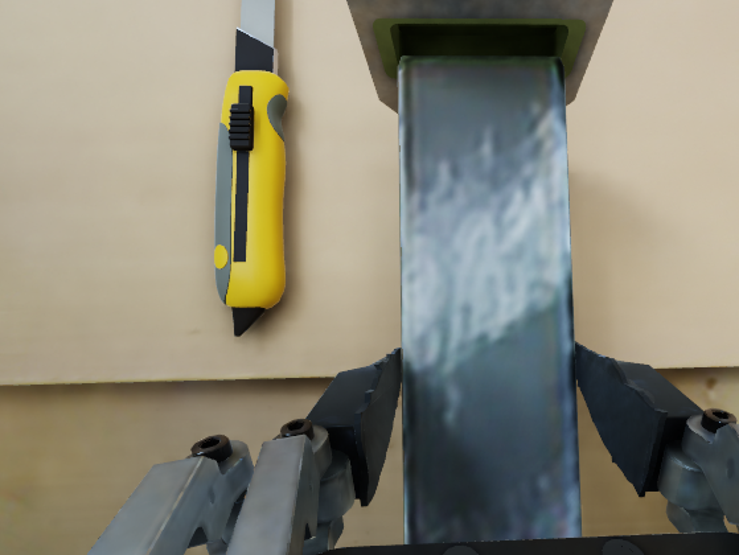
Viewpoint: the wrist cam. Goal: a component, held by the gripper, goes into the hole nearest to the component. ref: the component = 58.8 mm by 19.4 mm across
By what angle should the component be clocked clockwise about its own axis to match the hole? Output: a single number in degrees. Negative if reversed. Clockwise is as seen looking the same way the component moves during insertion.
-1

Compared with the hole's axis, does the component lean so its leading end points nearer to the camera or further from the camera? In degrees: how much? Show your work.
Leading end at (480, 72)
50 mm back along its center line: (483, 203)
If it were straight, that would be at (482, 202)
The difference has a component of 1.1 px further from the camera
At about 1.28 px/mm, that's 1.1 / 1.28 = 0.9 mm
Its rear end leans asin(0.9 / 50) = 1° that way, so its leading end points nearer to the camera
Answer: 1° nearer

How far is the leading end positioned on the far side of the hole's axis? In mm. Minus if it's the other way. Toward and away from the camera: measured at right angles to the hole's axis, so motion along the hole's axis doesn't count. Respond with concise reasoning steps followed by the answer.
Leading end at (480, 72), hole at (479, 51)
Gap along the axis ≈ 2.0 mm
Pushed straight in, it lands at (480, 67)
Its miss has a component of 15.9 px further from the camera
Scale that way ≈ 2.39 px/mm
Offset = 15.9 / 2.39 = 6.7 mm
Answer: 6.7

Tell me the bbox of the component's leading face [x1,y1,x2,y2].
[399, 51, 561, 90]

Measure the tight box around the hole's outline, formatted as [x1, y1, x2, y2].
[388, 23, 570, 75]

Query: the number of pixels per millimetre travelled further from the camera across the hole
2.5
